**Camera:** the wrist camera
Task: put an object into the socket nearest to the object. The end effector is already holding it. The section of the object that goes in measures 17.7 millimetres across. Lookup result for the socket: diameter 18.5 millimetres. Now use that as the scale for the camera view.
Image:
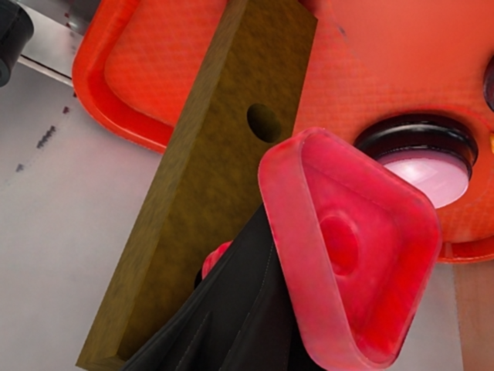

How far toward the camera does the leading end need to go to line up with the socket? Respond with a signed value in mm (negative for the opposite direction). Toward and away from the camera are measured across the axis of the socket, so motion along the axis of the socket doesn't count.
-10.3
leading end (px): [222, 276]
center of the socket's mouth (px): [218, 290]
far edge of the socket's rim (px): [238, 282]
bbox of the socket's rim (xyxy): [194, 262, 240, 318]
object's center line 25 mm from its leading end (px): [279, 261]
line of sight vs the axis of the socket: 36 degrees
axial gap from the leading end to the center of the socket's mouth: 18.0 mm
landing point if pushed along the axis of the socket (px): [190, 289]
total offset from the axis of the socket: 10.8 mm
